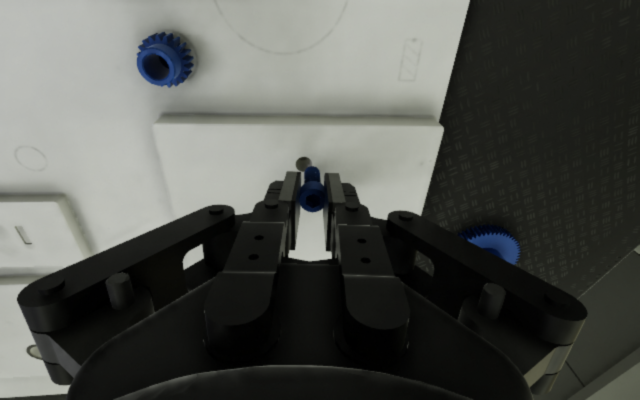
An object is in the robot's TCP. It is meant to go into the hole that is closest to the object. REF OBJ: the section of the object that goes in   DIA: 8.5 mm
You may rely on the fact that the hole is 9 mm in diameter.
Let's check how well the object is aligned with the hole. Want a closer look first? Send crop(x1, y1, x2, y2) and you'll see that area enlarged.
crop(270, 120, 370, 220)
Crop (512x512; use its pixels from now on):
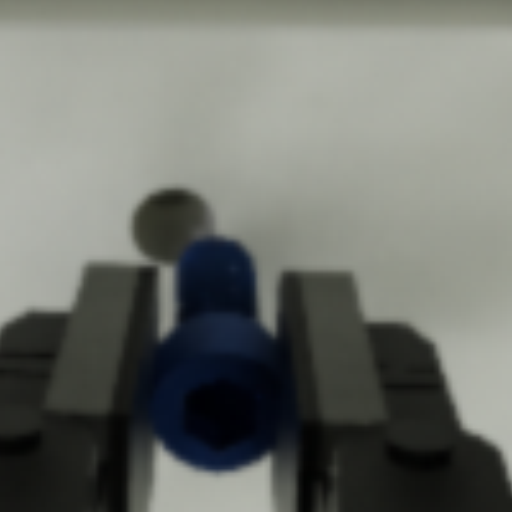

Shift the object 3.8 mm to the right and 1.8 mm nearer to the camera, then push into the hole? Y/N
No. That move goes the wrong way. Swing the object's tail end 3° to the right and 3° further from the camera, pivoting on its leading end. Move the object 3.8 mm to the left and 1.8 mm nearer to the camera. Then push it straight in.
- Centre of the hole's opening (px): (174, 228)
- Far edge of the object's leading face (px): (219, 305)
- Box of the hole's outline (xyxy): [132, 190, 215, 264]
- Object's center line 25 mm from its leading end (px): (219, 393)
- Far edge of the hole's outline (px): (178, 264)
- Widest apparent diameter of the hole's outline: 84 px
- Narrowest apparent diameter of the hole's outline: 74 px
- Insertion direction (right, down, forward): [-0.09, -0.56, 0.83]
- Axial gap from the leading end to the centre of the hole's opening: 6.9 mm
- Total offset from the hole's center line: 4.2 mm
